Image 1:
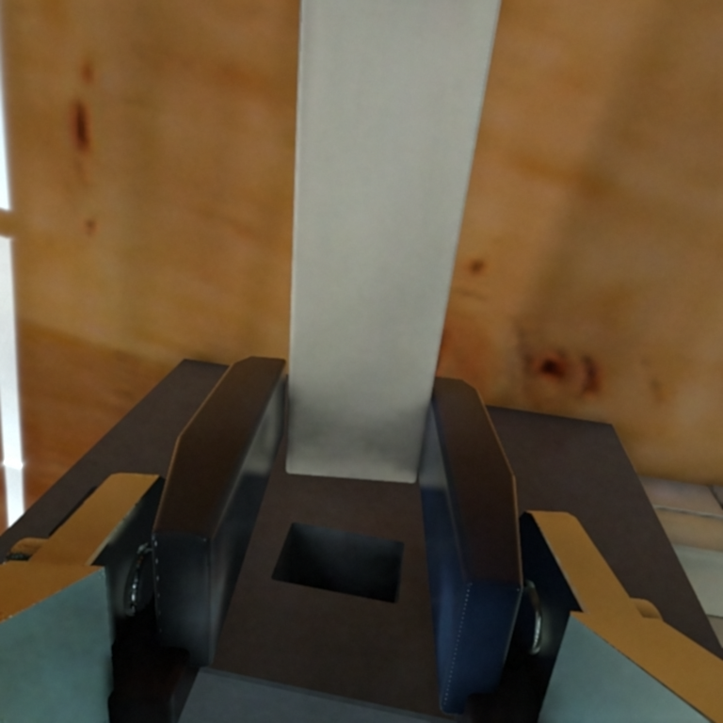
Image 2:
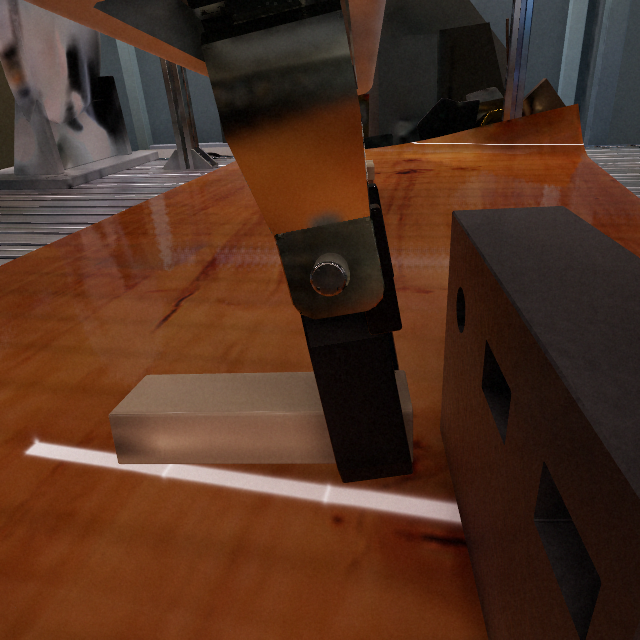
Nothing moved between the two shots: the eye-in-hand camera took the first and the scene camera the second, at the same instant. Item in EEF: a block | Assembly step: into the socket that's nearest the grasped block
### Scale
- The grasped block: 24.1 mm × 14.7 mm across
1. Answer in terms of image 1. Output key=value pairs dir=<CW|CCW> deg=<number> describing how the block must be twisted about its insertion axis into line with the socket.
dir=CW deg=8
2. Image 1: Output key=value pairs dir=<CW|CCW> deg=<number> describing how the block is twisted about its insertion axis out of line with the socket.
dir=CCW deg=8
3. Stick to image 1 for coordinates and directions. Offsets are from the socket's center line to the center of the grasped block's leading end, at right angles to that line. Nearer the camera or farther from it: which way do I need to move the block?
Nearer the camera.
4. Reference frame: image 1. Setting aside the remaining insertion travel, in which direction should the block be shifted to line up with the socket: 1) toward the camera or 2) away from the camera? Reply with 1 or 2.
1
